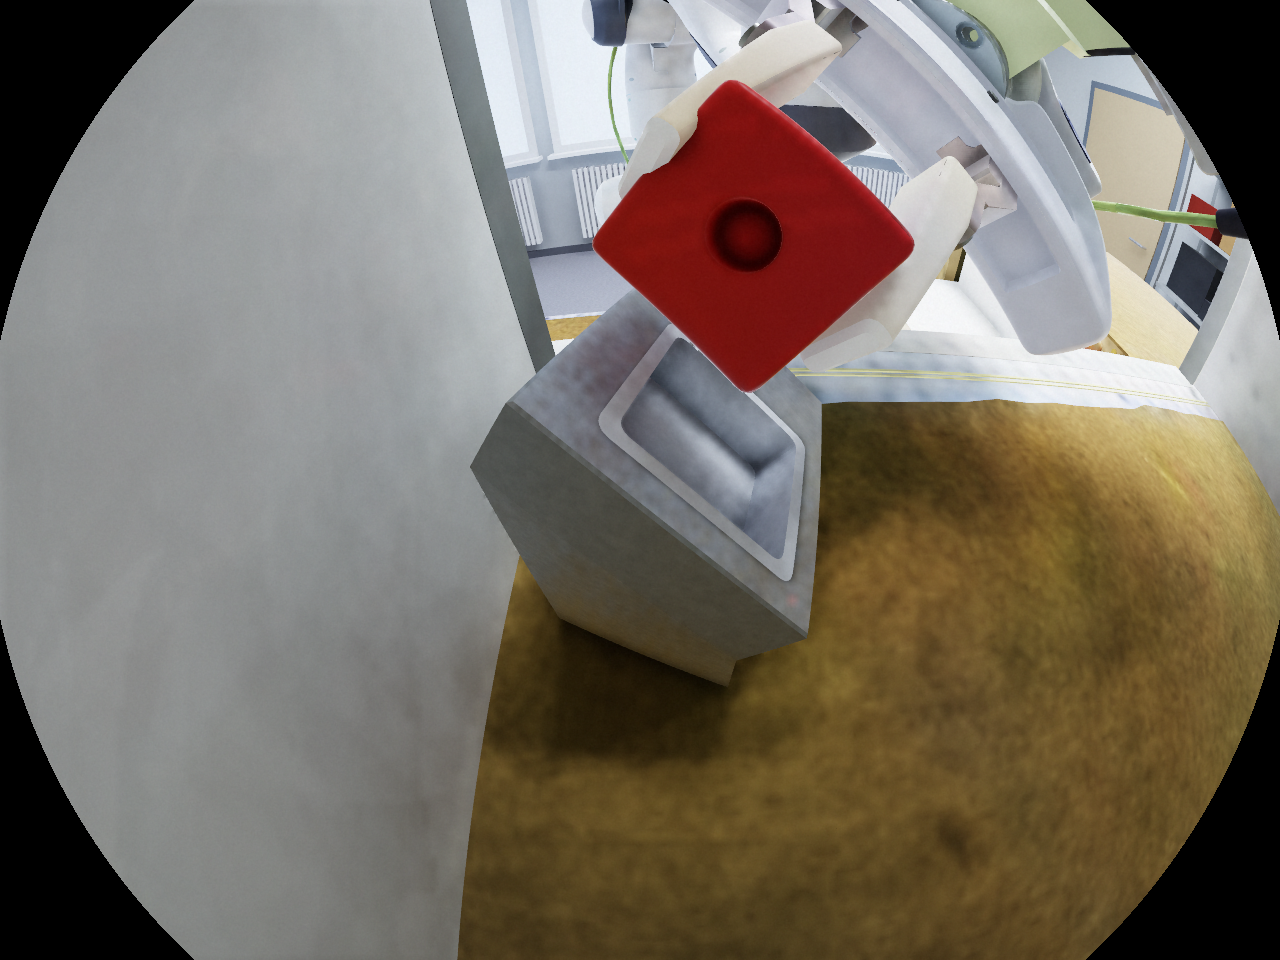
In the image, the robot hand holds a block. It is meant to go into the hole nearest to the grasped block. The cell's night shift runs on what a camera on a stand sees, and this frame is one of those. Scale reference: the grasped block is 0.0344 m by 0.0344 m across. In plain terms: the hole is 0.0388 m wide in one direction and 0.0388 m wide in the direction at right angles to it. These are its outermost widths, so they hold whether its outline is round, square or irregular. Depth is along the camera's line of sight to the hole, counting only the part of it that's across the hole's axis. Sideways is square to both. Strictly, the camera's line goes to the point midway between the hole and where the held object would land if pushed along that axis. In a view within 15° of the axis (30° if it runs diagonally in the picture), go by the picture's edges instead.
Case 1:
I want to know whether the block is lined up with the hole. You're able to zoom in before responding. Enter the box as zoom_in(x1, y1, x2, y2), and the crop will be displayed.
zoom_in(390, 50, 940, 600)
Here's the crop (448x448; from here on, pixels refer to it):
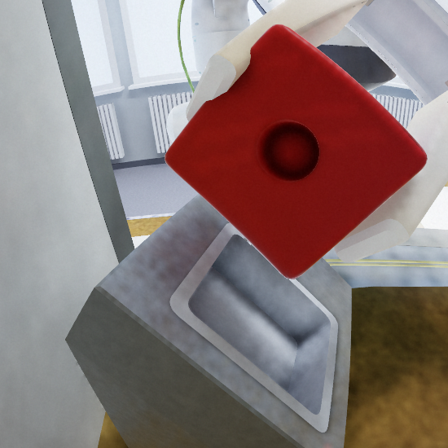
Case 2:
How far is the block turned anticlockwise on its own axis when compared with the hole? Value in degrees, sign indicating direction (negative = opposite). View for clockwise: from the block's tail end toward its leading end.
-9.0
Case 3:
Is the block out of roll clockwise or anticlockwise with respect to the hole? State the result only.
Clockwise
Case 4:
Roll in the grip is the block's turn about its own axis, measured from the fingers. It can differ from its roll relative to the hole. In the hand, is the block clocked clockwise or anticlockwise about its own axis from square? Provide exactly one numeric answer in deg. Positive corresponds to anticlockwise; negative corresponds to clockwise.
-8.5
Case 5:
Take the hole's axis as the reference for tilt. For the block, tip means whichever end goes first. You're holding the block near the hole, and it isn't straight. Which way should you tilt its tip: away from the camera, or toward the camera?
away
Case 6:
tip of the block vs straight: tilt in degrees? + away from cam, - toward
-5.2°
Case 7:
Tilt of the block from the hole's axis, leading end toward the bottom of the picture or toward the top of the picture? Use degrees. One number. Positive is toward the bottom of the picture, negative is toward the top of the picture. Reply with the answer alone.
0.7
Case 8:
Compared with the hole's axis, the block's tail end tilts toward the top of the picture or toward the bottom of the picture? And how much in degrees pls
Up, 0.7°
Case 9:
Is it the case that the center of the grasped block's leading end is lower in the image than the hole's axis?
No
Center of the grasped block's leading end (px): [248, 207]
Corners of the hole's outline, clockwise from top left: [235, 231], [331, 320], [319, 419], [184, 306]
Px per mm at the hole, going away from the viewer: 2.1
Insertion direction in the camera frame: [-0.56, 0.47, 0.68]
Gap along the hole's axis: 15 mm
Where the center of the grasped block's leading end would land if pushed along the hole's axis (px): [210, 248]
